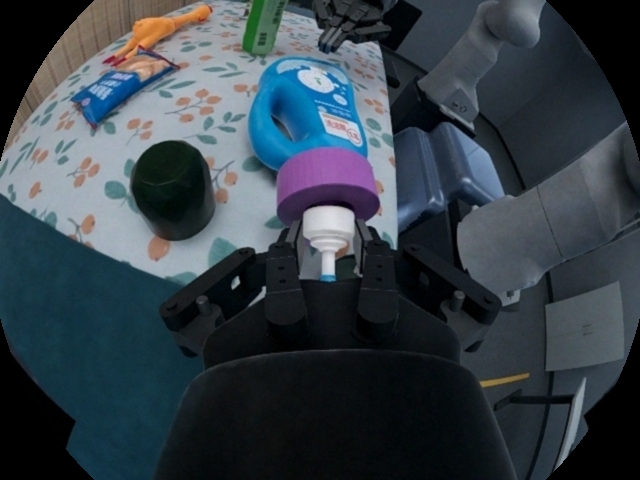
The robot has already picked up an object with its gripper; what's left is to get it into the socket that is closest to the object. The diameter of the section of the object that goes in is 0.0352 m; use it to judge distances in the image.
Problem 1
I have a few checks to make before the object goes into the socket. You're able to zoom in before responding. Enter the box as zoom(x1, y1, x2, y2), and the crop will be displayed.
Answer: zoom(260, 170, 380, 290)
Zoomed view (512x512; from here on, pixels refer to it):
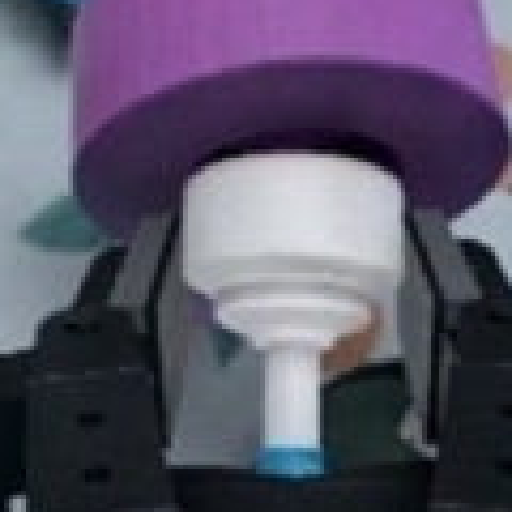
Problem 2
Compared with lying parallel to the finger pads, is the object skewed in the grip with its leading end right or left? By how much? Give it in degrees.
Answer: 2° right
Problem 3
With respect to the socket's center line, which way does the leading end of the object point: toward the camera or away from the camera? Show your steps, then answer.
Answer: If it were straight, the object would be seen about 64° from end-on
It's seen about 70° from end-on
Its back end leans 70 - 64 = 6° away from the camera, so its leading end points toward the camera
Final answer: toward
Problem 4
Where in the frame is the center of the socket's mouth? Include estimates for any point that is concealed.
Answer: (293, 184)
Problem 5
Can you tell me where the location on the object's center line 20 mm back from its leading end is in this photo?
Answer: (293, 311)
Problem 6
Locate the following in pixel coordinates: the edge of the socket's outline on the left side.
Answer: (182, 196)
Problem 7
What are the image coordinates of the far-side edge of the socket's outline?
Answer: (298, 229)
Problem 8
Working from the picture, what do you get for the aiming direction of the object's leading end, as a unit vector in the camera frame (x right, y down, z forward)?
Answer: [0.02, -0.97, 0.23]
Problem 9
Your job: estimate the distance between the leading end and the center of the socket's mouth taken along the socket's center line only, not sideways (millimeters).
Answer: 2.9
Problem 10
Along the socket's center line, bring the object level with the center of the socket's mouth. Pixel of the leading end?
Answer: (292, 175)
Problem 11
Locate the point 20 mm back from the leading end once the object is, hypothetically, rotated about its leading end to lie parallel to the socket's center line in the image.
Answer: (305, 307)
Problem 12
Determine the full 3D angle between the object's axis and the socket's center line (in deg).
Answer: 9
